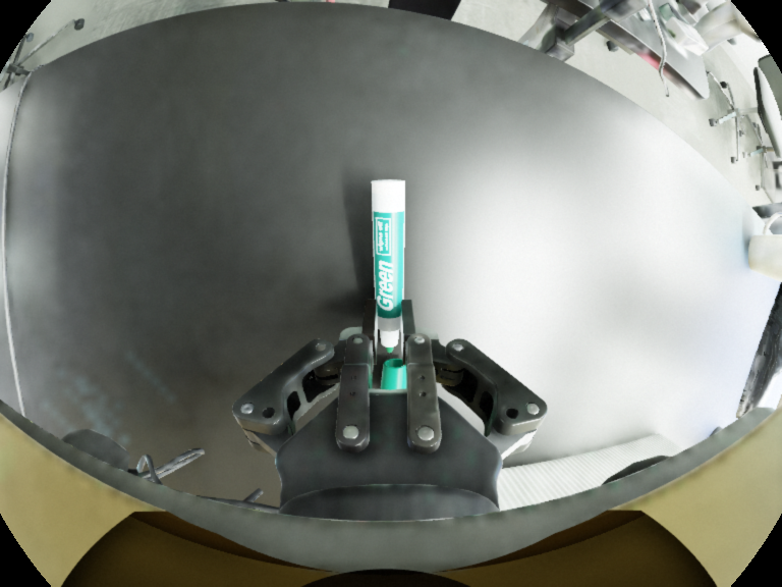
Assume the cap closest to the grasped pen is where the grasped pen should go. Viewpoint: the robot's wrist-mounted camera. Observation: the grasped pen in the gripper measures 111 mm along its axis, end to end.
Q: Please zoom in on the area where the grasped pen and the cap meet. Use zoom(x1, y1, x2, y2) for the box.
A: zoom(330, 280, 440, 390)
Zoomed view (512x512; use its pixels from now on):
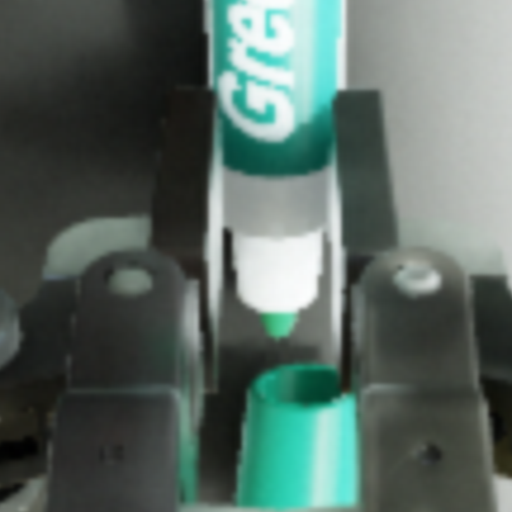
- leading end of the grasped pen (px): (278, 332)
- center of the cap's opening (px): (304, 386)
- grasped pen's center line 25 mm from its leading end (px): (276, 183)
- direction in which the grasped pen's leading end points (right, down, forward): [0.01, 0.91, 0.41]
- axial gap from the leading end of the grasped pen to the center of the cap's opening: 7 mm
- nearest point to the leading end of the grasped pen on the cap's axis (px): (305, 341)
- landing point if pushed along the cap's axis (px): (277, 376)

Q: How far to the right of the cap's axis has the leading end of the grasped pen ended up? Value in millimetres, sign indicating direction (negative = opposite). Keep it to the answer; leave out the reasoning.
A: -4

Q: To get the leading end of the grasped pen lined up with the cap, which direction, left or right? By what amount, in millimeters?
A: right, 4 mm

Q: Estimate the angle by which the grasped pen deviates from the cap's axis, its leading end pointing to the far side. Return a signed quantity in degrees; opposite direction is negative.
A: 12

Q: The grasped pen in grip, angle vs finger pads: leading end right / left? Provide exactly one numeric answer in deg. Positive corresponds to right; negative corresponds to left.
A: 0

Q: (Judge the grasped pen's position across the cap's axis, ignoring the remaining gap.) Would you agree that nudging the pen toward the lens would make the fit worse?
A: No

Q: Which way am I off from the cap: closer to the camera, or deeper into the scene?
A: Deeper into the scene.
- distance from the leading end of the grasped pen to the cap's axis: 5 mm
